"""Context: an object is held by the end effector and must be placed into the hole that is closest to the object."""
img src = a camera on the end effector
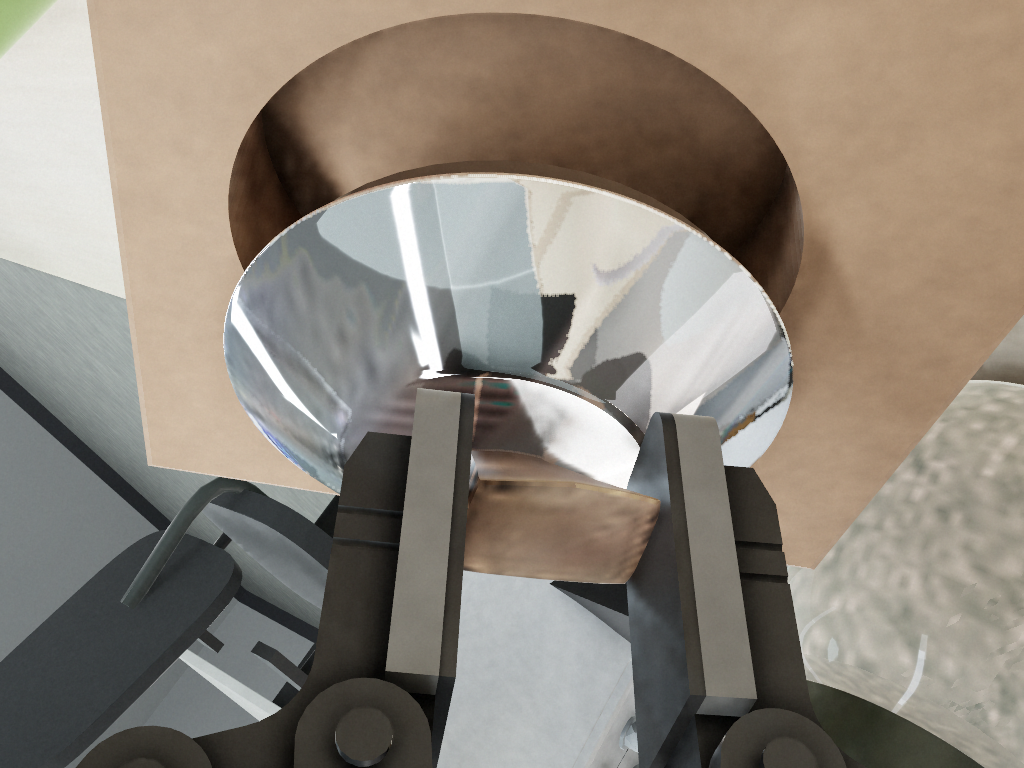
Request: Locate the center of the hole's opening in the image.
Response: (512, 257)
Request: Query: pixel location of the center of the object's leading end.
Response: (509, 350)
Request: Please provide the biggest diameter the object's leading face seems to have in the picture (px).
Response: 498 px
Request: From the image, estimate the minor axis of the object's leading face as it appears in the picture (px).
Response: 325 px
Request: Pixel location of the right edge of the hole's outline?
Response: (794, 285)
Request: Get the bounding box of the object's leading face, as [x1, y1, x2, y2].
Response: [263, 159, 760, 487]
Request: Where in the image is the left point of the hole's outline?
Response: (230, 229)
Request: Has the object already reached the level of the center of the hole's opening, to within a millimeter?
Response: No
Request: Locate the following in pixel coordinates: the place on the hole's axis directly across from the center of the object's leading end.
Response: (507, 310)
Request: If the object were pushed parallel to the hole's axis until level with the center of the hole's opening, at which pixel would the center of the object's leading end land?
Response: (514, 297)
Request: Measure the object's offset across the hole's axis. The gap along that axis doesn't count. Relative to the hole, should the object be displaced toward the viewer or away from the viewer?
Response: Toward the viewer
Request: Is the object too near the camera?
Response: No
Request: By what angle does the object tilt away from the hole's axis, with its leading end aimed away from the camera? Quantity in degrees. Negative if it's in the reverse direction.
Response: 1.1
